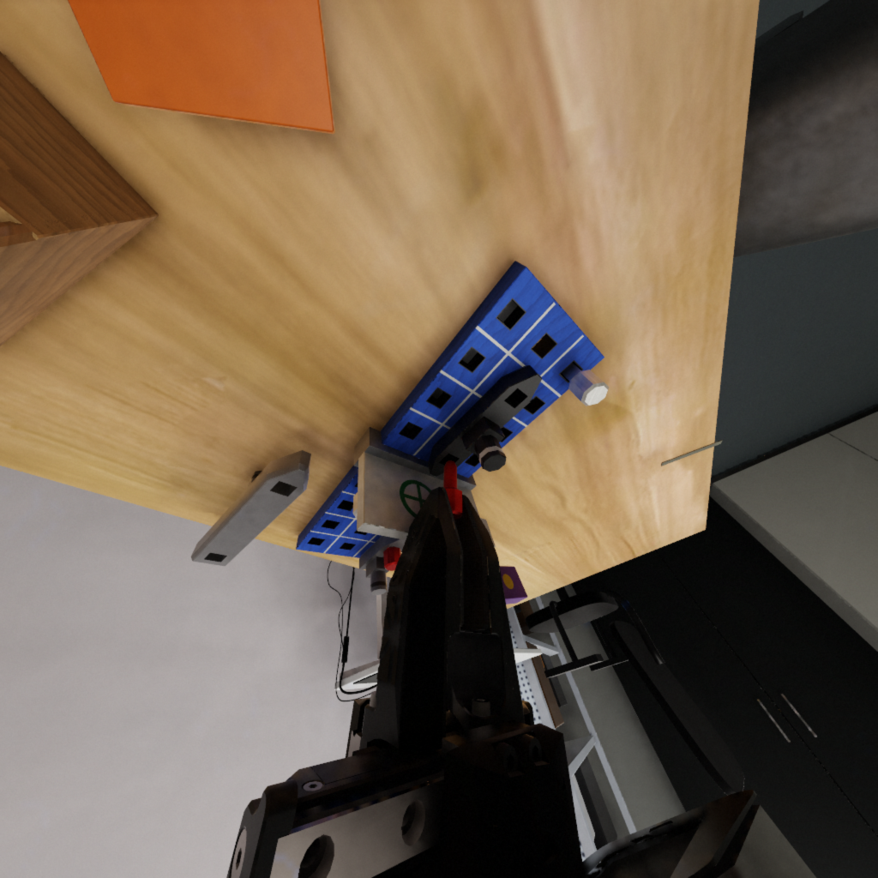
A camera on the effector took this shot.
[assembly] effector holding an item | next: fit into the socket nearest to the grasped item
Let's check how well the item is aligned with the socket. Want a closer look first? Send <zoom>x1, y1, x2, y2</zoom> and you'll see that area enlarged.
<zoom>400, 420, 500, 520</zoom>
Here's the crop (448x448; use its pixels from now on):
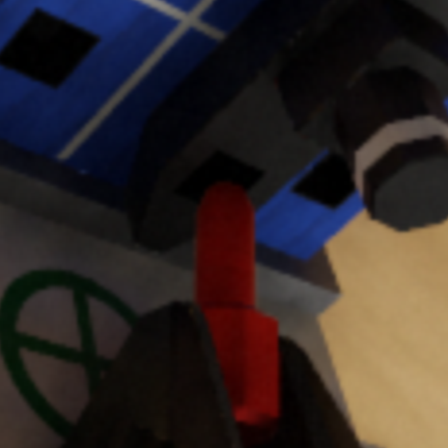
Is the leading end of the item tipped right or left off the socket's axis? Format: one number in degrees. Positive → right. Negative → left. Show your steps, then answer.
Leading end at x=225, y=189
20 mm back along its center line: x=223, y=366
If it were straight, that would be at x=270, y=339
The difference has a component of 52.6 px left
At about 10.06 px/mm, that's 52.6 / 10.06 = 5.2 mm
Its back end leans asin(5.2 / 20) = 15° that way, so its leading end points right
Final answer: 15
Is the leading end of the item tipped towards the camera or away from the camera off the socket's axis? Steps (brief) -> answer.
If it were straight, the item would be seen about 50° from end-on
It's seen about 62° from end-on
Its back end leans 62 - 50 = 12° away from the camera, so its leading end points towards the camera
Final answer: Towards
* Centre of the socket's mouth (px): x=219, y=182
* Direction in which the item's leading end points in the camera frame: [0.03, -0.84, 0.54]
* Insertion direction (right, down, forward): [-0.19, -0.67, 0.72]
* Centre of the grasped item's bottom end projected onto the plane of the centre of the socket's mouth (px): x=222, y=179
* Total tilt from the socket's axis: 19°
